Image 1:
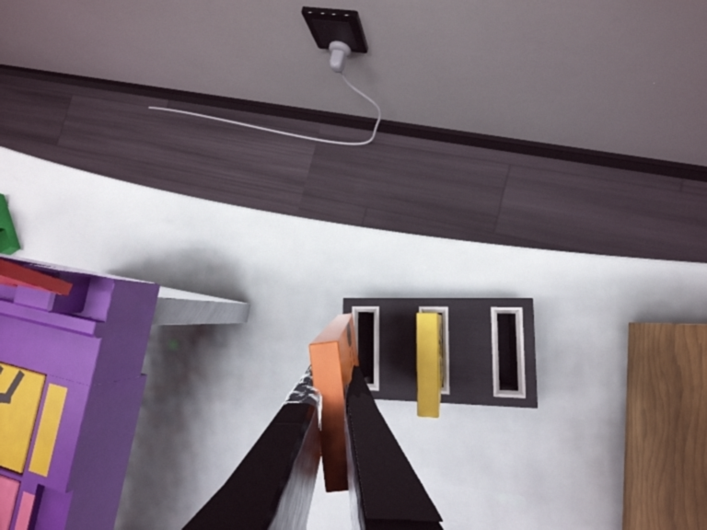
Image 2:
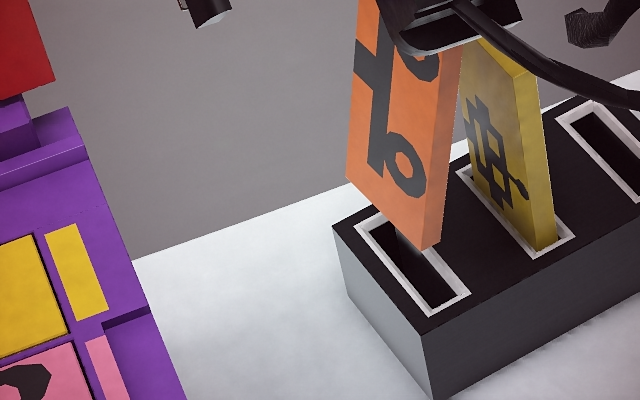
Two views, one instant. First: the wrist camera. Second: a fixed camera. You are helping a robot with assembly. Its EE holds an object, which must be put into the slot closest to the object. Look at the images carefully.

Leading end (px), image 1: (349, 351)
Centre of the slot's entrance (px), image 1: (365, 347)
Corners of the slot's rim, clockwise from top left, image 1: (355, 309), (375, 310), (375, 386), (354, 385)
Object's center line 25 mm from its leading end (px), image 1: (346, 361)
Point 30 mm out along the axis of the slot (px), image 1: (351, 352)
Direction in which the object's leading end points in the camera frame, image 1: [0.03, 0.05, 1.00]
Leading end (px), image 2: (392, 209)
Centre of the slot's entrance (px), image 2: (411, 259)
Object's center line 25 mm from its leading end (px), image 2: (398, 143)
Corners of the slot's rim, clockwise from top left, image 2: (361, 226), (393, 210), (462, 292), (429, 310)
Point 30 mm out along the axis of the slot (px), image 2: (396, 187)
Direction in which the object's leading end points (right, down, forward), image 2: [-0.04, 0.69, 0.72]
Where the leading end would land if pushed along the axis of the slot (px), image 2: (403, 264)
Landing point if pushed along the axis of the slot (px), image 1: (360, 347)
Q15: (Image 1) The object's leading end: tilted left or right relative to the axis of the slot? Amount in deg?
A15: 11 degrees left
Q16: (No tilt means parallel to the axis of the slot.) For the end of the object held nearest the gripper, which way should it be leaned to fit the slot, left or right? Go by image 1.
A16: left
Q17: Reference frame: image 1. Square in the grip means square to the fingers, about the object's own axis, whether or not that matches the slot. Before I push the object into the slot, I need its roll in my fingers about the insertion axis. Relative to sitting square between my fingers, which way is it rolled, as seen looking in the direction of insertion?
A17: Counterclockwise
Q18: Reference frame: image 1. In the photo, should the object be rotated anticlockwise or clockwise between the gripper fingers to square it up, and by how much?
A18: It should be rotated 8° clockwise between the fingers.
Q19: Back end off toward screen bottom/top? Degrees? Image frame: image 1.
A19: Toward screen bottom, 5°
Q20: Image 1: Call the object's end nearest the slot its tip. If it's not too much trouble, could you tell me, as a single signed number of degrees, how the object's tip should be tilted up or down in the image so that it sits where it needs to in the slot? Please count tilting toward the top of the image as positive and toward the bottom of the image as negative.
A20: -5°
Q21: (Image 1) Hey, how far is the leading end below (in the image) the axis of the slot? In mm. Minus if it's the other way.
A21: 0.2
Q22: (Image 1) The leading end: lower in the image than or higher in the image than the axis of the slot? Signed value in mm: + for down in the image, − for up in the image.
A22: 0.2
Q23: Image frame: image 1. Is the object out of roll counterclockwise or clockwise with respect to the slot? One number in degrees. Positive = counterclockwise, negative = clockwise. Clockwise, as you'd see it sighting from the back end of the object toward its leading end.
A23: 7
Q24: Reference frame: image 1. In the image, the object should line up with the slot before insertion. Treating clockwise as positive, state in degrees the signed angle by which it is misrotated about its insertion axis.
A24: -7°
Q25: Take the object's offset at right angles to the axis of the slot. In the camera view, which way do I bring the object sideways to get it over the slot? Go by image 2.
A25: To the right
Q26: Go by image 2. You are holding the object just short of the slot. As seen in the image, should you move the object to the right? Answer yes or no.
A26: Yes
